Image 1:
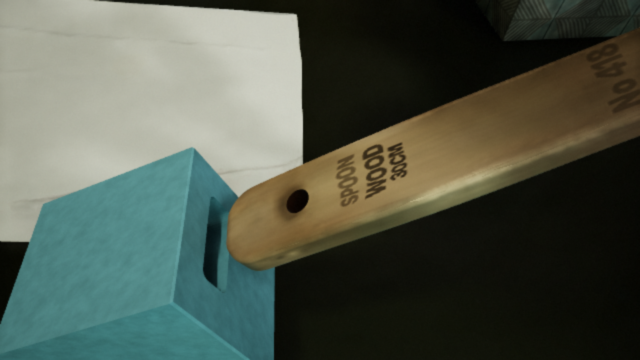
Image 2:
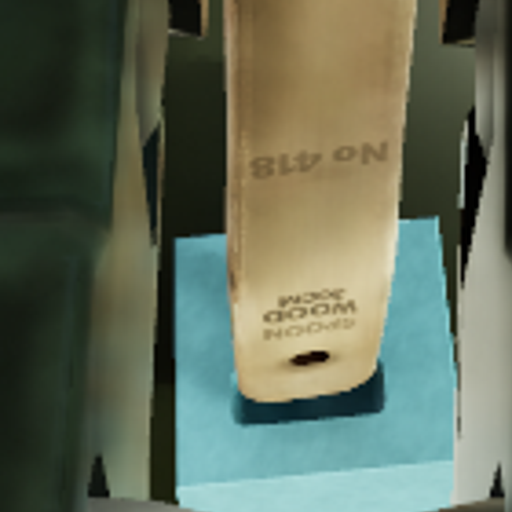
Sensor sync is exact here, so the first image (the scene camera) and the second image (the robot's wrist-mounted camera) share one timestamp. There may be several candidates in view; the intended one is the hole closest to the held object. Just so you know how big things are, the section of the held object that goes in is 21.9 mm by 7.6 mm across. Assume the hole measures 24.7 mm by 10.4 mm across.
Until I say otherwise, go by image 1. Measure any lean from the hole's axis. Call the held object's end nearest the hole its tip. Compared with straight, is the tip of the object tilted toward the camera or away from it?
The tip is tilted 8° away from the camera.
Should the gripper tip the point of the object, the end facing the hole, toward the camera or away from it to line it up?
Toward the camera
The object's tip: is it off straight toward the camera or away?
Away, by 8°.
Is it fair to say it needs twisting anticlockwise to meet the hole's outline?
No
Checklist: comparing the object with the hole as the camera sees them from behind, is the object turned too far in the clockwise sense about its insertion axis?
No
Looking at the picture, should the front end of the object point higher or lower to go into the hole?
higher
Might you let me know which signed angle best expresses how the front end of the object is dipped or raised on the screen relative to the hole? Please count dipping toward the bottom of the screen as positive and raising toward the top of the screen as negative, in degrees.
+3°
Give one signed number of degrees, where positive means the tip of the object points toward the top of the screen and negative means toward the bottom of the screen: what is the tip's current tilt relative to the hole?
-3
